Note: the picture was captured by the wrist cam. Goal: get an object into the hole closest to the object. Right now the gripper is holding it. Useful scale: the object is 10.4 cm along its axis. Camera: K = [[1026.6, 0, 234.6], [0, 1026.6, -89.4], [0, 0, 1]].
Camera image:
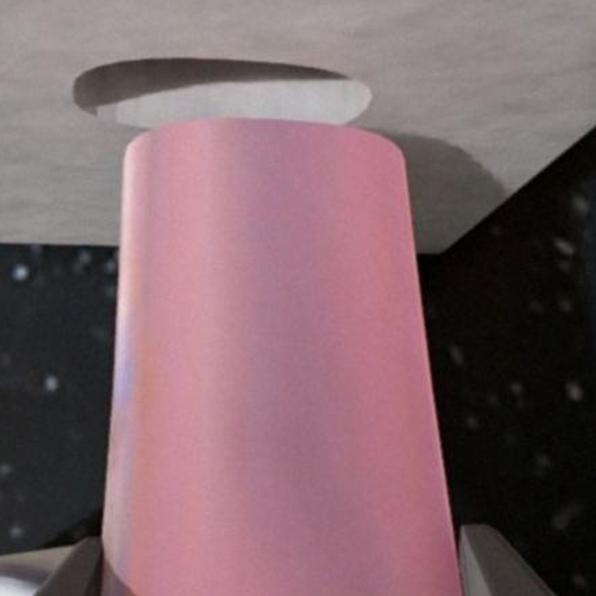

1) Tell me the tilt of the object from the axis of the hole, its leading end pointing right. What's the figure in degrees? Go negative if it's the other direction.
-1
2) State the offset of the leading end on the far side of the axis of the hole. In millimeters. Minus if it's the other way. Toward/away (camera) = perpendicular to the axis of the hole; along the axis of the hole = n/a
-4.5
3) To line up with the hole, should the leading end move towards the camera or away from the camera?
Away
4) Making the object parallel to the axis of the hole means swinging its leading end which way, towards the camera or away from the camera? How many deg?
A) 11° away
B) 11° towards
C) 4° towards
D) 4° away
B
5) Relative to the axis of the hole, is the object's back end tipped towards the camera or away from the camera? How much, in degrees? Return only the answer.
Towards, 11°
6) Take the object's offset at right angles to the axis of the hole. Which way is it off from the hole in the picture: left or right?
Right
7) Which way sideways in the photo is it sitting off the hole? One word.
right
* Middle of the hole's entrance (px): (221, 99)
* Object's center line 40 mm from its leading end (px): (277, 538)
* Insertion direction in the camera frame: [0.00, -0.86, 0.51]
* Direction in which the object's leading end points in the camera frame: [-0.01, -0.74, 0.67]
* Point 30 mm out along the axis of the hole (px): (219, 342)
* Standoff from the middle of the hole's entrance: 10.3 mm
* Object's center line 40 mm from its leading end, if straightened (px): (267, 546)
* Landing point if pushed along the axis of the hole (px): (262, 87)
